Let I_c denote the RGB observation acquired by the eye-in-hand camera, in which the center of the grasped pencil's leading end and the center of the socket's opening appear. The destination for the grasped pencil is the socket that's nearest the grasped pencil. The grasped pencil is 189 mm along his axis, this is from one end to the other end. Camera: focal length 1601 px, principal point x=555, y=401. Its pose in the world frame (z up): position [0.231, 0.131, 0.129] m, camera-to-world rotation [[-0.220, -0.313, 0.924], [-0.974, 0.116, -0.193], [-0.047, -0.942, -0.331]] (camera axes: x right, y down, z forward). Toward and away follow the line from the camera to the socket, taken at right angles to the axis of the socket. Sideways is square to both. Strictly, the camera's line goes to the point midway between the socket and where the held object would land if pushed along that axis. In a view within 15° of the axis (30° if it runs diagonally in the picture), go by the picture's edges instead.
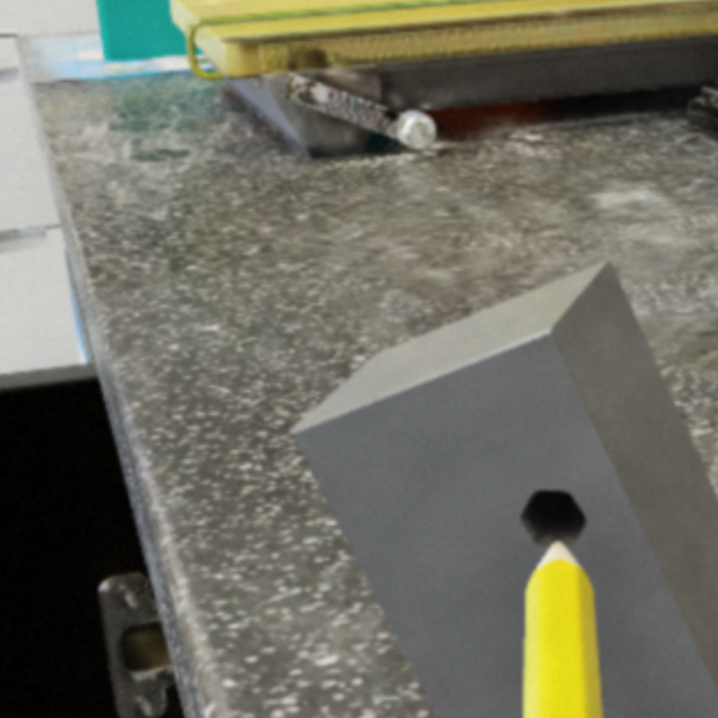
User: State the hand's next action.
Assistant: Swing the grasped pencil's back end 12.0° left and 8.8° away from the camera, pivoting on its leading end. Move the grasped pencil 1.8 mm left and 3.8 mm away from the camera. Then guide it straight in.
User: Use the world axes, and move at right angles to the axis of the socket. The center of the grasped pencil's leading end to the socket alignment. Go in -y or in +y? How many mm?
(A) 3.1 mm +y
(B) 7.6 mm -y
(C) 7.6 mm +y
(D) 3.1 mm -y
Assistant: A
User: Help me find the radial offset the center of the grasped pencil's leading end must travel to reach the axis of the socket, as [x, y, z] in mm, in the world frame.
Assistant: [1.6, 3.1, -2.4]
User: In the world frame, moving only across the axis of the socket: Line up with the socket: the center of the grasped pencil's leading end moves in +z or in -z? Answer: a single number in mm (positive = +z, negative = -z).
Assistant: -2.4
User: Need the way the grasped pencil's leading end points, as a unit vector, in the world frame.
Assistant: [0.98, -0.21, -0.02]
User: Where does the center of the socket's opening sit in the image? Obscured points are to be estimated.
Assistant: x=553, y=519
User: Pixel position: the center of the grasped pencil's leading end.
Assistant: x=558, y=539
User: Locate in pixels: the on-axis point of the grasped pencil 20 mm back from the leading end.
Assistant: x=560, y=612
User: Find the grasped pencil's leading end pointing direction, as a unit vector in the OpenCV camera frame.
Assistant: [-0.01, -0.31, 0.95]
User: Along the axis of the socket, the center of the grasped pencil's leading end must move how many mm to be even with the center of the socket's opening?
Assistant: 11.1 mm
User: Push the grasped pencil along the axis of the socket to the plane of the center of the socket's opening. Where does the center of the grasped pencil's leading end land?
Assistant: x=579, y=503
